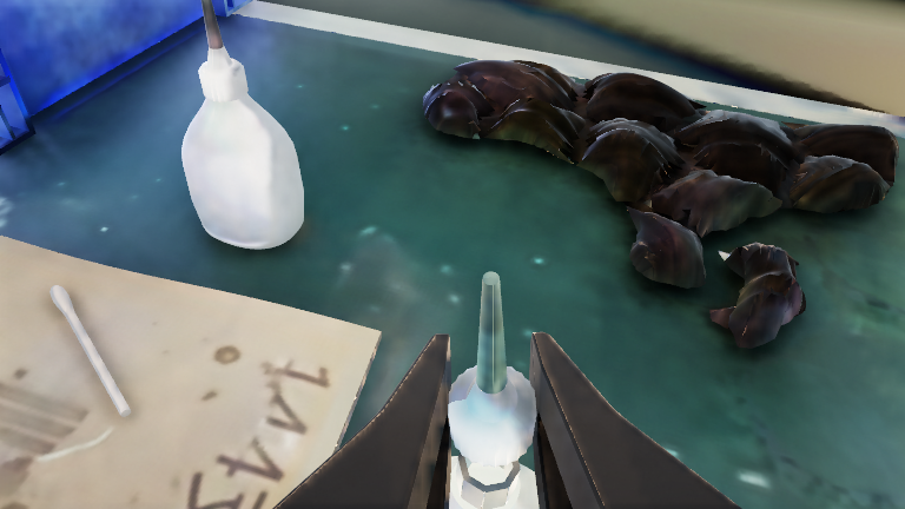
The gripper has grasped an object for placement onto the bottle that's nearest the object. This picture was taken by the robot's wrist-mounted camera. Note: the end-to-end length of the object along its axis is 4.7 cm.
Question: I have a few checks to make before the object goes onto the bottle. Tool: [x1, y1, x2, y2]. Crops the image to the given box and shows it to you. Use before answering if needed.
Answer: [370, 219, 660, 509]
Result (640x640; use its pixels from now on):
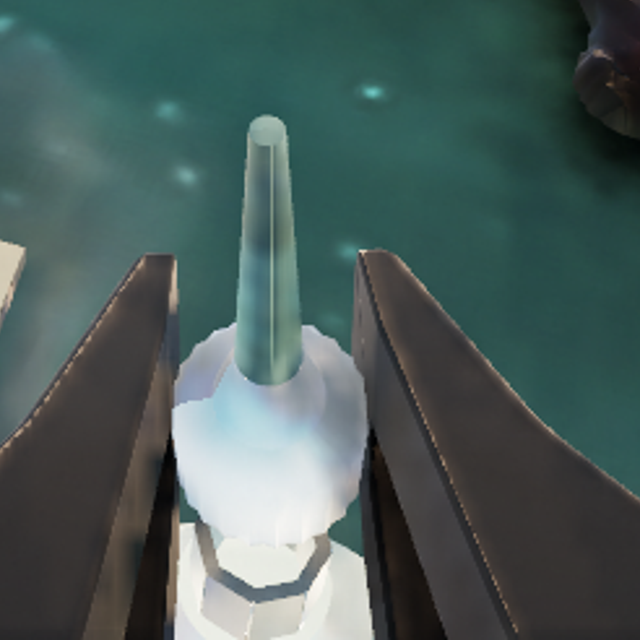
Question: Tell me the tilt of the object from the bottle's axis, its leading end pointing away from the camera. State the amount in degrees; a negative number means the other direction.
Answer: 9
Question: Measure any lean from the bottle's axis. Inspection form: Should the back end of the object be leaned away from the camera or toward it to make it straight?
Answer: The back end should be leaned 9° away from the camera.
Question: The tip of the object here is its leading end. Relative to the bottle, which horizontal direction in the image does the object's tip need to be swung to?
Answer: Left
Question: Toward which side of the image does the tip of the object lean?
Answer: Right
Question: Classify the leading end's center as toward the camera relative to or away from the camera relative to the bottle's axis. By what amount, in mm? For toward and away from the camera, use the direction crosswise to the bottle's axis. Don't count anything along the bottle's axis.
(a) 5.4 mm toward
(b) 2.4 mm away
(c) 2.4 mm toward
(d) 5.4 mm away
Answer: b
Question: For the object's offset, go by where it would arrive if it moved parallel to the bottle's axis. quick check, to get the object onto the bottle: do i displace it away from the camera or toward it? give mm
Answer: toward the camera, 2.4 mm
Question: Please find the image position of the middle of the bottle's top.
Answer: (262, 537)
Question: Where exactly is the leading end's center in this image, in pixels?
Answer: (269, 454)
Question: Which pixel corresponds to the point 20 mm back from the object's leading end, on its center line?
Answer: (268, 344)
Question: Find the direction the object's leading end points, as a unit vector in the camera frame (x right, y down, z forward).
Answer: [0.05, 0.62, 0.78]
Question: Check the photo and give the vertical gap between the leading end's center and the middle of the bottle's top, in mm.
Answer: 9.6
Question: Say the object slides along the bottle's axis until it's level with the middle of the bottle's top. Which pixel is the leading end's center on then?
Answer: (259, 512)
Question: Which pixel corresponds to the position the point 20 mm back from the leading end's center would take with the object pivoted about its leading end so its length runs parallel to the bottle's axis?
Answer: (294, 311)
